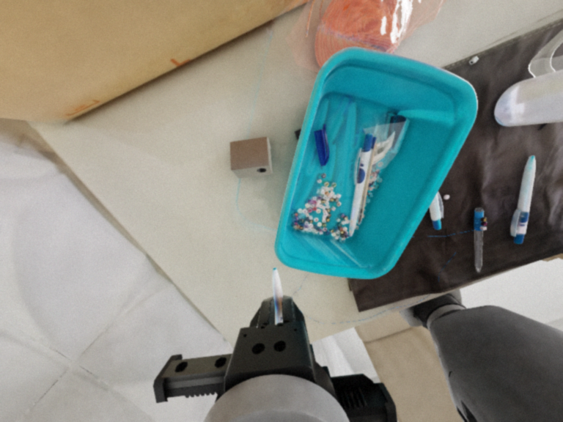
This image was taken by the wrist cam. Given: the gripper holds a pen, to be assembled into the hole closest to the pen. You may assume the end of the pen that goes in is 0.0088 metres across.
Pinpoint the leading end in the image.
(274, 267)
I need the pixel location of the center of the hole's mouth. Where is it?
(261, 170)
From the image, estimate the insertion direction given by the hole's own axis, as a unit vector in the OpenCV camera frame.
[-0.09, -0.98, 0.20]
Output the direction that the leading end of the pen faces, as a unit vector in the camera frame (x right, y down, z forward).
[-0.11, -0.99, -0.03]
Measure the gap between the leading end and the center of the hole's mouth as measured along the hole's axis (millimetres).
100
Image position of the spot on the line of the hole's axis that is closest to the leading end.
(268, 269)
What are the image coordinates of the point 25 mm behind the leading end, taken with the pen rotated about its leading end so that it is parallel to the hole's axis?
(276, 295)
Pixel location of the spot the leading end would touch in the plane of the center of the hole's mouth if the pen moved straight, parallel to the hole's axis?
(267, 172)
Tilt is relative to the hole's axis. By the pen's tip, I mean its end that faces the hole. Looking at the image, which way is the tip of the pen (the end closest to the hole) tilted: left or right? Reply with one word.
left
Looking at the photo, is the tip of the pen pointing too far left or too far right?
It's pointing too far left.
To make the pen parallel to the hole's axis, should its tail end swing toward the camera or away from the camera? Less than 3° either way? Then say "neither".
toward
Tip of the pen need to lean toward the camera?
No
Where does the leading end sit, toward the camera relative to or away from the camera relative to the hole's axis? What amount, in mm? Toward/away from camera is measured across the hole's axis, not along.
Can't tell exactly from this view: somewhere between 1 mm away and 12 mm away. A closer look or another angle would help.
